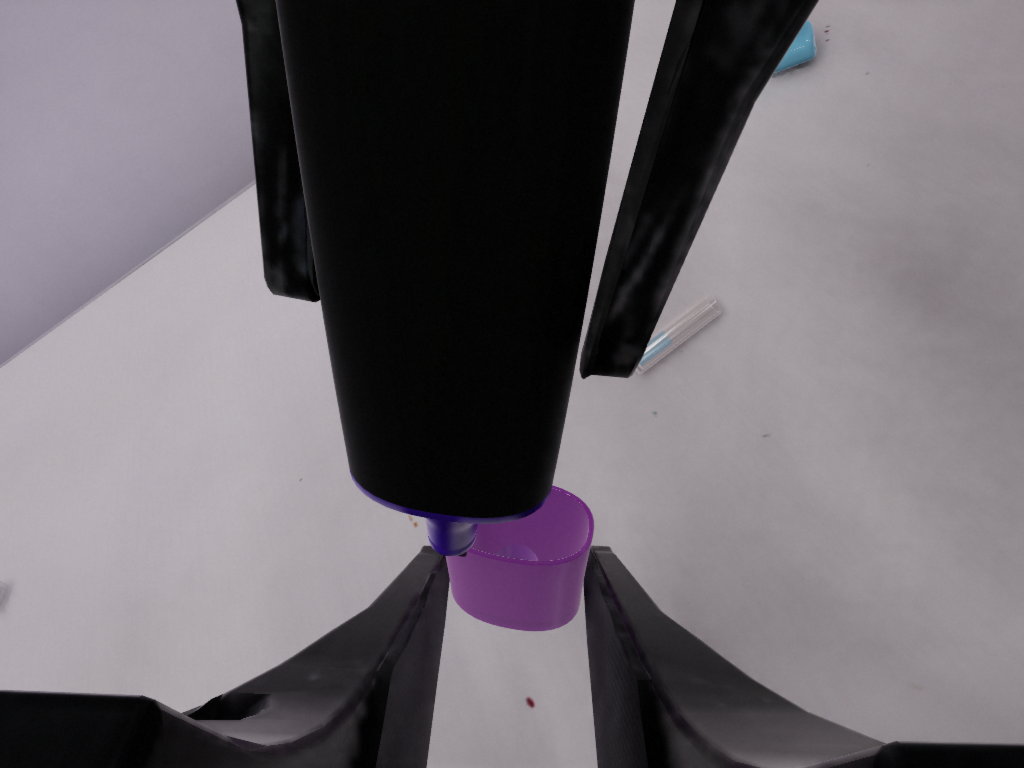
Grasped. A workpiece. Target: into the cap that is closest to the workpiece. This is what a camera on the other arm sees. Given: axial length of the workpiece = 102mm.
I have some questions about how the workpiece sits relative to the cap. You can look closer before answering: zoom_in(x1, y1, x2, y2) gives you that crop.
zoom_in(200, 298, 670, 768)
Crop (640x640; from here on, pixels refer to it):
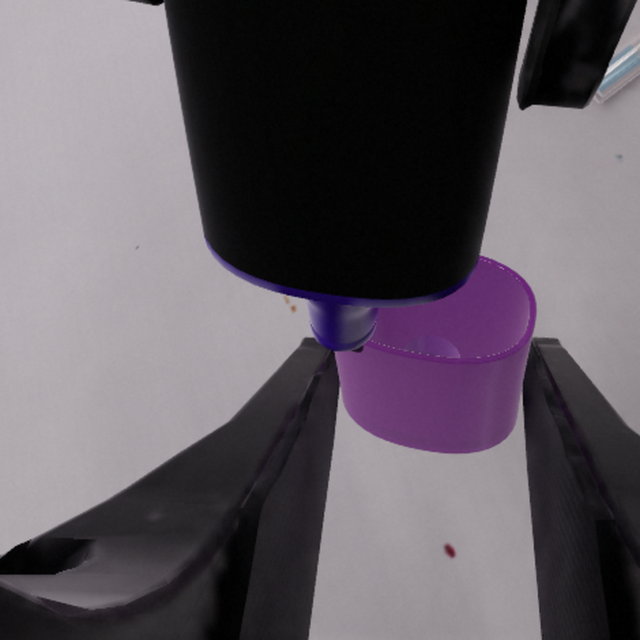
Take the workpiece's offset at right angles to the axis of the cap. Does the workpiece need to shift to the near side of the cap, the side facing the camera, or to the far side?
far
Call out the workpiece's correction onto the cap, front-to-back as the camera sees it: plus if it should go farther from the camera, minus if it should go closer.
+6.6 mm
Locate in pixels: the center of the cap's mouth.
(430, 299)
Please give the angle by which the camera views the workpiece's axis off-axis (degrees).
26°
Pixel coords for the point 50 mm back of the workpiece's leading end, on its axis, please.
(345, 67)
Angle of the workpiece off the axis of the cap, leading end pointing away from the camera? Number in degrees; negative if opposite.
1
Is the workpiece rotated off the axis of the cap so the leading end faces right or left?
Left
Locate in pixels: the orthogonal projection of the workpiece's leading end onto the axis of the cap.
(430, 291)
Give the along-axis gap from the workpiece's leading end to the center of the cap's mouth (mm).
2.2 mm
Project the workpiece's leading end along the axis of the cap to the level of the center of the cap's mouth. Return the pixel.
(345, 354)
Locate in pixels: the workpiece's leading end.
(344, 346)
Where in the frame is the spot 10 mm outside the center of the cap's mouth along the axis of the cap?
(430, 257)
